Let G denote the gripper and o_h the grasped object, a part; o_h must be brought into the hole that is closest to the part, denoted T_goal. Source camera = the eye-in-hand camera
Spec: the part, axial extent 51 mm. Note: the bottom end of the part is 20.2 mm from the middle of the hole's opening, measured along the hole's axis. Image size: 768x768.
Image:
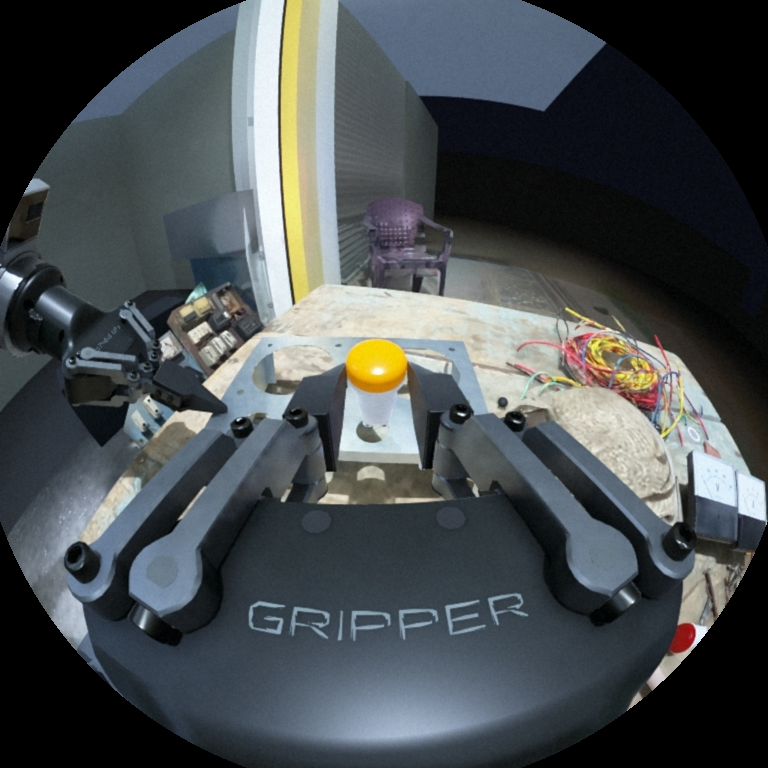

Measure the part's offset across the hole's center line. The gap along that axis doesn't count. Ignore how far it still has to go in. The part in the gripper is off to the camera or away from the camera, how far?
To the camera, 10.0 mm.

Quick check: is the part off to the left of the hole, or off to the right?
It's off to the right.

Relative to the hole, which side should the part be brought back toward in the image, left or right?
Left

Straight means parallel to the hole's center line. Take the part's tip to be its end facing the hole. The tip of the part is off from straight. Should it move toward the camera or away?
toward

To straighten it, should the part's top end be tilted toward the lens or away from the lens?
Away from the lens, 9 degrees.

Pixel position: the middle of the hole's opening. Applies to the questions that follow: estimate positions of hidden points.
(372, 429)

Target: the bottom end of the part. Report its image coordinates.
(376, 419)

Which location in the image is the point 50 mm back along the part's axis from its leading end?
(376, 355)

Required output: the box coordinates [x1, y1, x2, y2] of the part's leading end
[363, 411, 388, 428]

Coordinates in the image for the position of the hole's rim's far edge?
(372, 417)

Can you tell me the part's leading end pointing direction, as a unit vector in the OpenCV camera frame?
[-0.02, 0.66, 0.76]

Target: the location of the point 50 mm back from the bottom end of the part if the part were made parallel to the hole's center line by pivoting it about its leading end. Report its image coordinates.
(375, 343)

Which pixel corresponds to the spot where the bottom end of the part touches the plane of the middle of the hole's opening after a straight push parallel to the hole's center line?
(376, 442)
